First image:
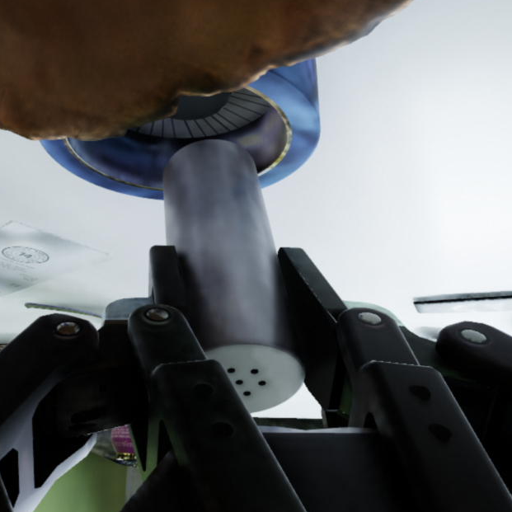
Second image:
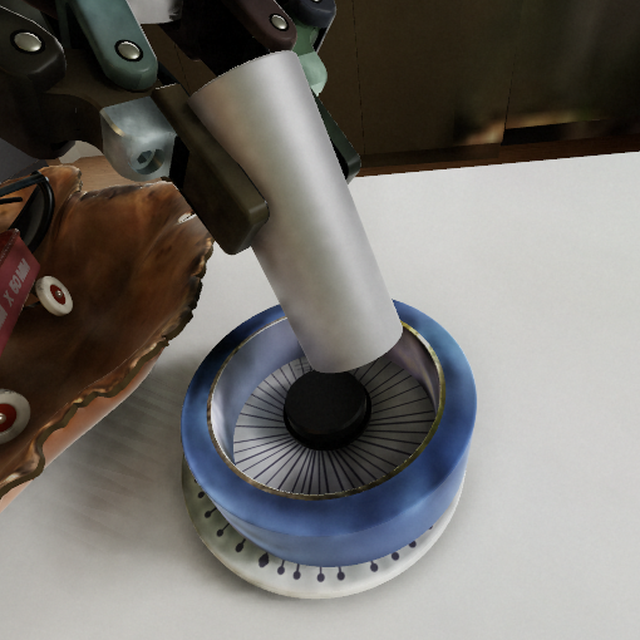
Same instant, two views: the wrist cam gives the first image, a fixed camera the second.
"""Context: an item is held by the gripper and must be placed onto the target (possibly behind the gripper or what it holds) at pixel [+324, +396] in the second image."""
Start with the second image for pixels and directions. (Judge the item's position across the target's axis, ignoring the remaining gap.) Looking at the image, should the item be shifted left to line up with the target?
Yes
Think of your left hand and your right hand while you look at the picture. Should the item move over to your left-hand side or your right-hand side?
It should move over to the left-hand side.
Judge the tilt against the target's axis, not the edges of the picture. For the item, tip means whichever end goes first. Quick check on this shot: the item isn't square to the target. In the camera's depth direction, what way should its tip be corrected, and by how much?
Away from the camera, 20.7°
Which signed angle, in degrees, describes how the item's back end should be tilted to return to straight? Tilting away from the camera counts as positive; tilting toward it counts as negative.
-20.7°
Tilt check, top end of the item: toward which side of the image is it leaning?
Left
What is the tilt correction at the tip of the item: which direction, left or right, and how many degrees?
Left, 12.9°
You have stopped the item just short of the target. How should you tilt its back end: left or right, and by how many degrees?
Right, 12.9°
